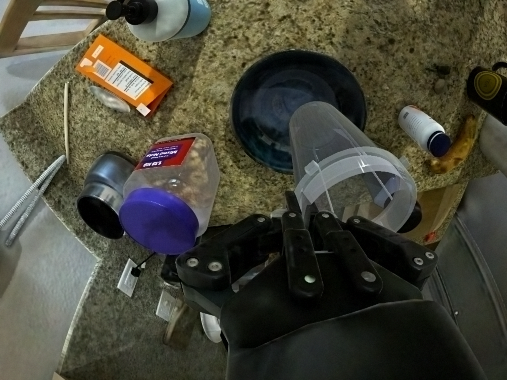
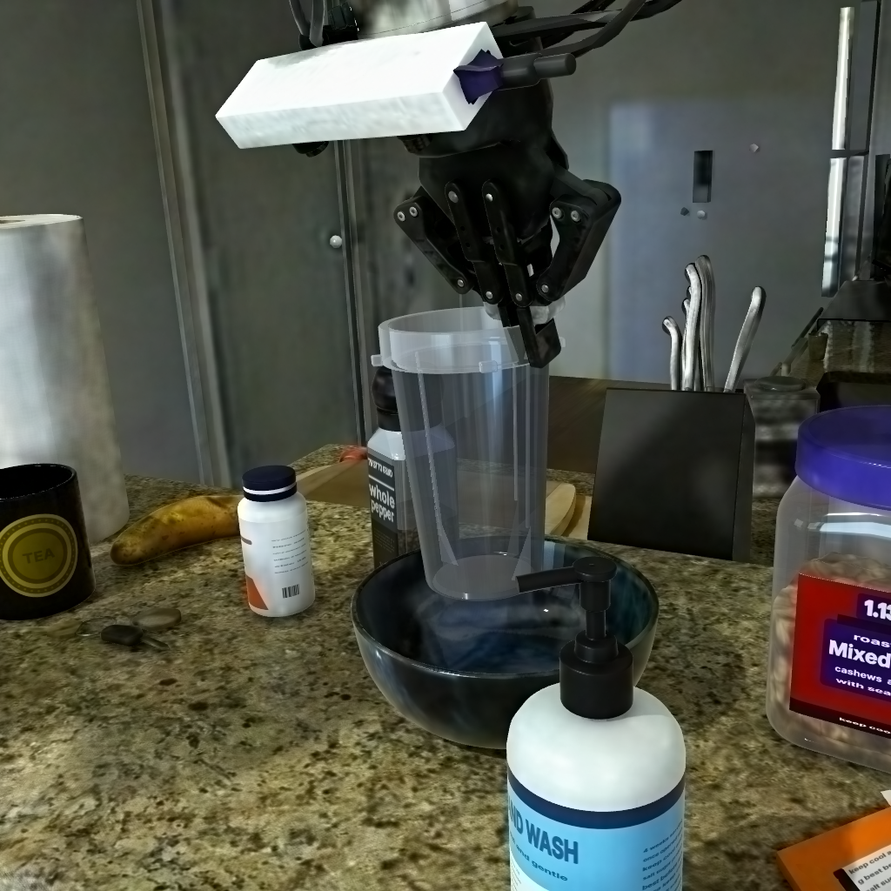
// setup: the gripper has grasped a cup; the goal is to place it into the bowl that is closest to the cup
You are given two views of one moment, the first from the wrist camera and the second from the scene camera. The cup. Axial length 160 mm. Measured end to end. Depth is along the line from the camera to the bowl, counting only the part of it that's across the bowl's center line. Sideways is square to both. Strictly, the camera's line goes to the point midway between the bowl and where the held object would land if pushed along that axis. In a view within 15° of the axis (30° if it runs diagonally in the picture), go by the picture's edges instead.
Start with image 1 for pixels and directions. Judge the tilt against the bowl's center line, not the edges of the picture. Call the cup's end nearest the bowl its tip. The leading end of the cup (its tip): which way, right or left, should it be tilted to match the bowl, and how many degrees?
Right, 2°
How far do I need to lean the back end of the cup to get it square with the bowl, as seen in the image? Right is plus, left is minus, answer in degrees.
-2°
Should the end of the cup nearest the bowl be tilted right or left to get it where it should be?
right
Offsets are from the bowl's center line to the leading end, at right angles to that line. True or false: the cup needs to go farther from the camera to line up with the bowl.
False
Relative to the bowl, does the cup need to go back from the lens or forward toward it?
Forward toward the lens, 15.6 mm.
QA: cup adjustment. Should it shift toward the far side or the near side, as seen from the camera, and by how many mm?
Near side, 15.6 mm
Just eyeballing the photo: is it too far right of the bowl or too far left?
It's too far right.
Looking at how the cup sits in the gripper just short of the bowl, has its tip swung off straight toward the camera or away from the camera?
Its tip has swung 2° toward the camera.
